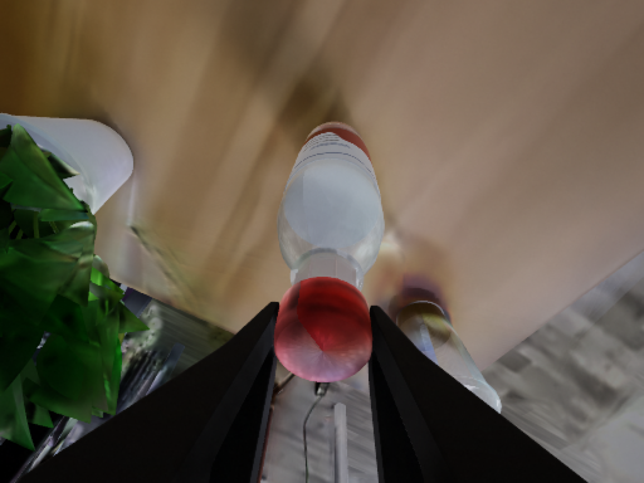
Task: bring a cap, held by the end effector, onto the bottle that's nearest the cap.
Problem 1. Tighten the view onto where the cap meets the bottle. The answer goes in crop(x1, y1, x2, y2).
crop(230, 230, 370, 370)
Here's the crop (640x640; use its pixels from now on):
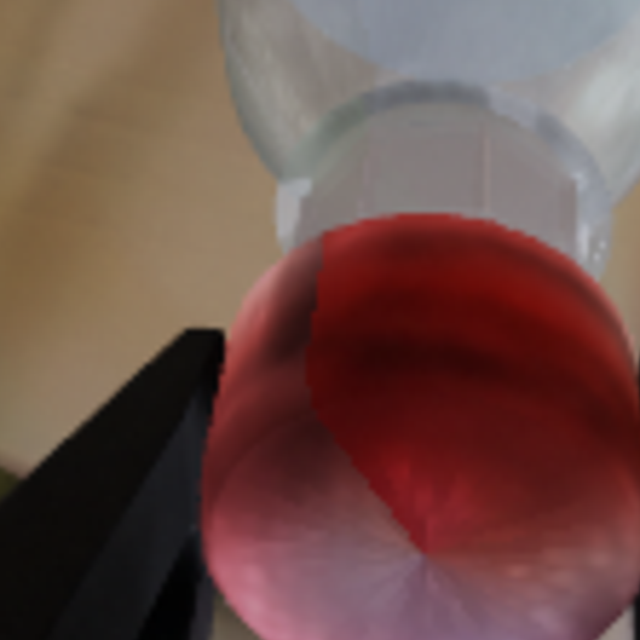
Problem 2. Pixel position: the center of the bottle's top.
(435, 330)
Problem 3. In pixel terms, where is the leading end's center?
(431, 382)
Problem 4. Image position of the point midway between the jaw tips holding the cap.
(431, 400)
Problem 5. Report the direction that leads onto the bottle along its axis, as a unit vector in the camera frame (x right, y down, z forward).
[0.05, -0.50, 0.86]
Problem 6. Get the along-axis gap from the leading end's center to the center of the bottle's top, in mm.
12
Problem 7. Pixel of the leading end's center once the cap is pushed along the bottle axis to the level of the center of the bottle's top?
(437, 287)
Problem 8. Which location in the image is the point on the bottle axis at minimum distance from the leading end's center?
(430, 427)
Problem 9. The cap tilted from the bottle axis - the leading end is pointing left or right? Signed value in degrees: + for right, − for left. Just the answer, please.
-1
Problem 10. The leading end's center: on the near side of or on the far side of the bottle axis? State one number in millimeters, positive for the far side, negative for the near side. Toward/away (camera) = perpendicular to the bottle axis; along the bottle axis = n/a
-5
